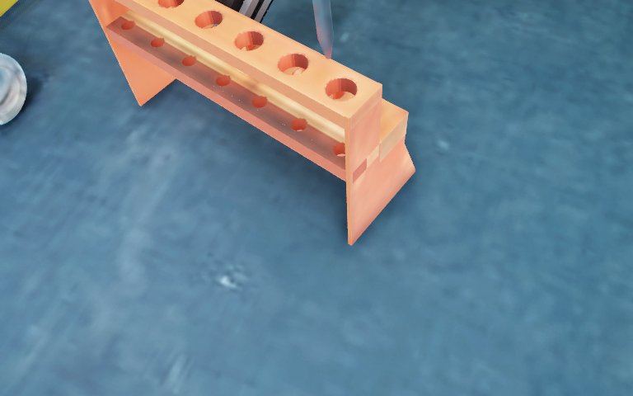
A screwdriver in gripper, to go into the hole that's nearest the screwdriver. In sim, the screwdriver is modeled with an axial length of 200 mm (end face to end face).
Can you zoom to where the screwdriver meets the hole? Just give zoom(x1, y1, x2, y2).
zoom(260, 10, 380, 130)
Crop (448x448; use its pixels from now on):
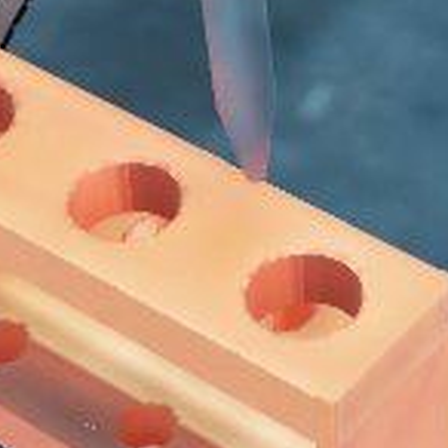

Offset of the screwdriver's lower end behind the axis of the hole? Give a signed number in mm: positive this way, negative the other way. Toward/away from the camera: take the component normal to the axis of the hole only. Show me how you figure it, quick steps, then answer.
Lower end at (255, 176), hole at (304, 293)
Gap along the axis ≈ 16.5 mm
Pushed straight in, it lands at (262, 295)
Its miss has a component of 0.7 px away from the viewer
Scale that way ≈ 6.75 px/mm
Offset = 0.7 / 6.75 = 0.1 mm
=> 0.1

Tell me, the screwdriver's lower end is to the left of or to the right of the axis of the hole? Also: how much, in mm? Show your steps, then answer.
Lower end at (255, 176), hole at (304, 293)
Gap along the axis ≈ 16.5 mm
Pushed straight in, it lands at (262, 295)
Its miss has a component of 41.8 px to the left
Scale that way ≈ 9.4 px/mm
Offset = 41.8 / 9.4 = 4.4 mm
=> left, 4.4 mm

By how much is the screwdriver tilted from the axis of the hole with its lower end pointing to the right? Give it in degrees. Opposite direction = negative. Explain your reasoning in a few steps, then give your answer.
Lower end at (255, 176)
10 mm back along its center line: (245, 93)
If it were straight, that would be at (250, 95)
The difference has a component of 5.3 px to the left
At about 10.45 px/mm, that's 5.3 / 10.45 = 0.5 mm
Its back end leans asin(0.5 / 10) = 3° that way, so its lower end points to the right
=> 3

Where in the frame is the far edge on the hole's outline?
(302, 252)

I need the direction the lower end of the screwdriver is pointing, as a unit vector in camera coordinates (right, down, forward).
[0.12, 0.58, 0.80]
